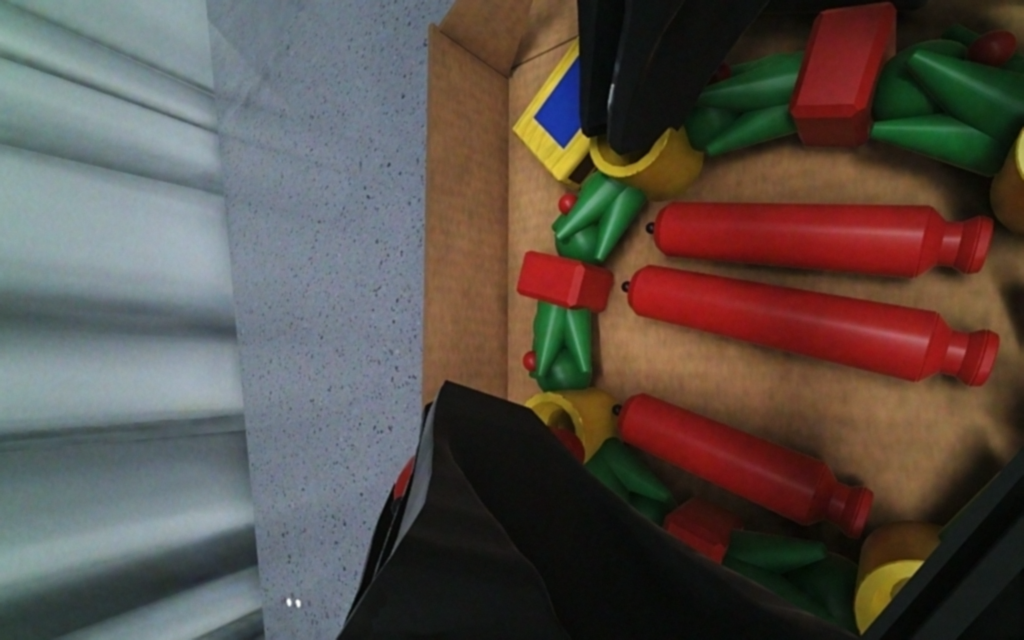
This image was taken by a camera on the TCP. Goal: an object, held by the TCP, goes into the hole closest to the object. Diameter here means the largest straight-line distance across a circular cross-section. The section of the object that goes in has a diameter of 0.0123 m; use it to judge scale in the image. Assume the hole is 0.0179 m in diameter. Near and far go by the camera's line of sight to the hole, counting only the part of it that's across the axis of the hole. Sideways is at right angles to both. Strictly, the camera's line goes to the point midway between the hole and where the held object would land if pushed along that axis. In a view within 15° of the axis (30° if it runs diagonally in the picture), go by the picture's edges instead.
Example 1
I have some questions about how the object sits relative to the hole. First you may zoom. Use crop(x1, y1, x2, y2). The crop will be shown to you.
crop(400, 320, 660, 580)
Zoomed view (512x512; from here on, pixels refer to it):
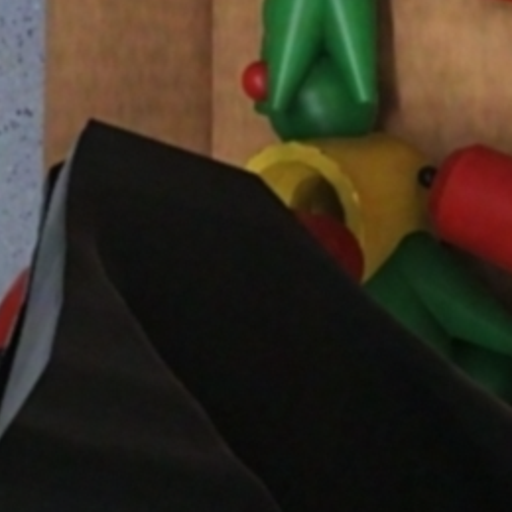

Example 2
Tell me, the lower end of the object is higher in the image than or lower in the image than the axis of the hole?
lower

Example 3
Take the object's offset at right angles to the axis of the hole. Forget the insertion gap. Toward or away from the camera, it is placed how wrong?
Too much toward the camera
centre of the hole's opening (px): (292, 222)
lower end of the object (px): (327, 259)
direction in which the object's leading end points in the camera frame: [0.58, 0.07, 0.81]
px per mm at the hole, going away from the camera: 5.4
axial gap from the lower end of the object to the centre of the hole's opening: 9.2 mm
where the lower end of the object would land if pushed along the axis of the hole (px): (362, 249)
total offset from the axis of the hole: 12.2 mm
